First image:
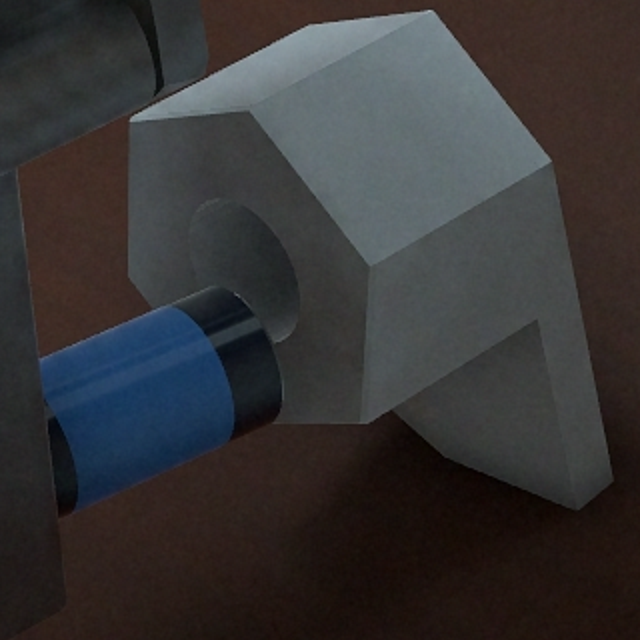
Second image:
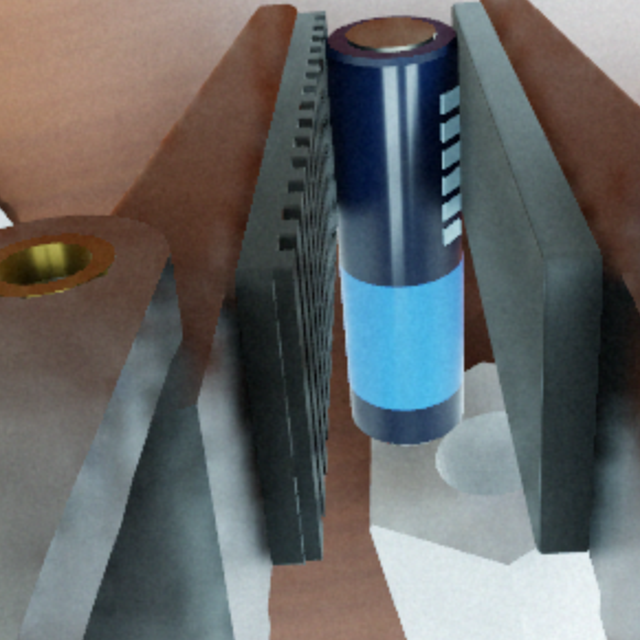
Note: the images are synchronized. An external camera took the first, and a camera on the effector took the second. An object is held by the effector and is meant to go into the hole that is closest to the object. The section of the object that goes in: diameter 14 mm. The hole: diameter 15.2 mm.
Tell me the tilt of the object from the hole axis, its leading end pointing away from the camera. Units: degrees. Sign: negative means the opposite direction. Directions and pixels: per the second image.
-1
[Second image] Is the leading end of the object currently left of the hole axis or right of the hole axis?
left
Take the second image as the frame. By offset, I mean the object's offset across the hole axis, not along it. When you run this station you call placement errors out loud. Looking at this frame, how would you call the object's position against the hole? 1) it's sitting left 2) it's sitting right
1
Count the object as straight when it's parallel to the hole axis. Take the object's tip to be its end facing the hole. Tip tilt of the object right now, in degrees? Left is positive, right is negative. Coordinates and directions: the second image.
+10°
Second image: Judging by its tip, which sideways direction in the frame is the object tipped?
Left
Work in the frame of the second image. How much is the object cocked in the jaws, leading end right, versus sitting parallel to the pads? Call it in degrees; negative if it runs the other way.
0
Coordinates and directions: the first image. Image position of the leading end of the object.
(256, 348)
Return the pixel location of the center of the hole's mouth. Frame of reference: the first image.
(243, 271)
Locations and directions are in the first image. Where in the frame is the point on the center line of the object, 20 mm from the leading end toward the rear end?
(76, 427)
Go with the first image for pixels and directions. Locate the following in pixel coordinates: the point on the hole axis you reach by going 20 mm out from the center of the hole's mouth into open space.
(91, 357)
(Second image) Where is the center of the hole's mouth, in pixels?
(493, 452)
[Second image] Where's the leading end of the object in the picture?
(408, 420)
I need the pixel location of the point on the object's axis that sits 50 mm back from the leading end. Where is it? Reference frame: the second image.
(391, 34)
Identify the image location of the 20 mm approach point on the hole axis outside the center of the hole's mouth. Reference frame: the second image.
(467, 331)
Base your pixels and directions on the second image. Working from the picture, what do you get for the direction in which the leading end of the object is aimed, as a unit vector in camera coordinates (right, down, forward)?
[0.06, 0.84, 0.54]
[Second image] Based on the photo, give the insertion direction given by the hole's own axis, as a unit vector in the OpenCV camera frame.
[0.23, 0.80, 0.55]
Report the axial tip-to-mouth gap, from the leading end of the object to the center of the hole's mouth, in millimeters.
7.9 mm
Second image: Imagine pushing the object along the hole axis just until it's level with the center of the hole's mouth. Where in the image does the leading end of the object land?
(420, 464)
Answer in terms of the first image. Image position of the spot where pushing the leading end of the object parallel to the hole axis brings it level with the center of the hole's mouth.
(315, 313)
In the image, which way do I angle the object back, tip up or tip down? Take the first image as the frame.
Tip up
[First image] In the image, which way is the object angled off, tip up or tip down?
Tip down
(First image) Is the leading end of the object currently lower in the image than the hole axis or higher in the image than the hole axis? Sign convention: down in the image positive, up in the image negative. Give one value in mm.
6.9
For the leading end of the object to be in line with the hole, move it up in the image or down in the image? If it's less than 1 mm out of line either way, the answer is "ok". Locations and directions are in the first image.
up
